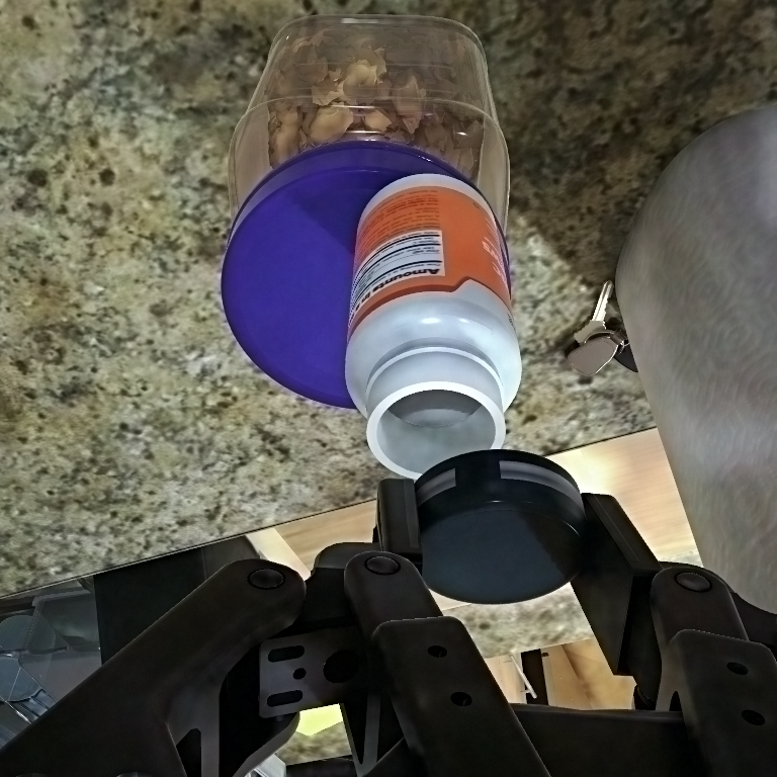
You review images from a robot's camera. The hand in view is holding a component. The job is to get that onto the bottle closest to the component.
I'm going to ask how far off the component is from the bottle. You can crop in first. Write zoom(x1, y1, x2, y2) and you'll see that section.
zoom(300, 260, 670, 630)
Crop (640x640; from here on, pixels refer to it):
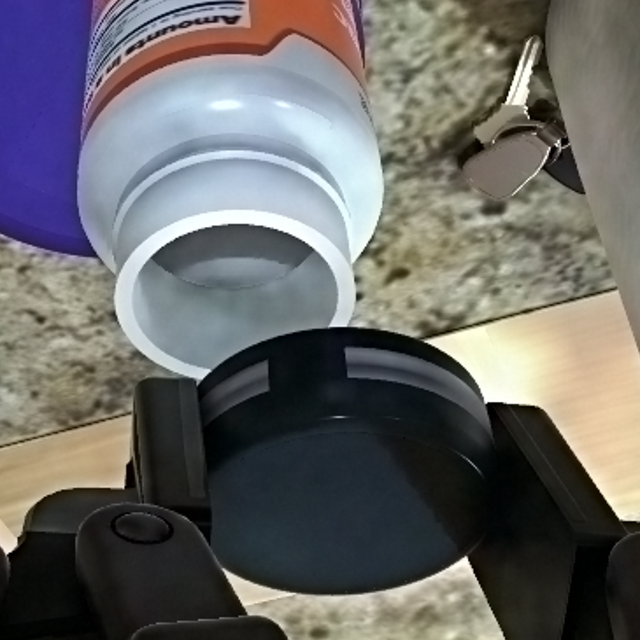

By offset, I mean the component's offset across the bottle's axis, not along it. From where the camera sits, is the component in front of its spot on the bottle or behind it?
in front

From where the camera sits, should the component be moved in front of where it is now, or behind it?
behind

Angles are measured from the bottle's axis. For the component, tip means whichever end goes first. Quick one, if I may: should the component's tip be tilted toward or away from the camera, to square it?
Away

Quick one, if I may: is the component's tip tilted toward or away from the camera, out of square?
Toward
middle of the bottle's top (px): [234, 301]
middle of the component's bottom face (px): [332, 425]
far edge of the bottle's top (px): [243, 382]
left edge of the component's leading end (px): [182, 433]
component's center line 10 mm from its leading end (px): [338, 490]
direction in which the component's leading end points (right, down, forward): [0.02, -0.69, 0.72]
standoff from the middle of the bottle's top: 31.2 mm
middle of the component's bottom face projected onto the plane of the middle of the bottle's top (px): [313, 261]
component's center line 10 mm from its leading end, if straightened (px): [339, 487]
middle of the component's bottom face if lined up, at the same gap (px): [242, 465]
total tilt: 3 deg
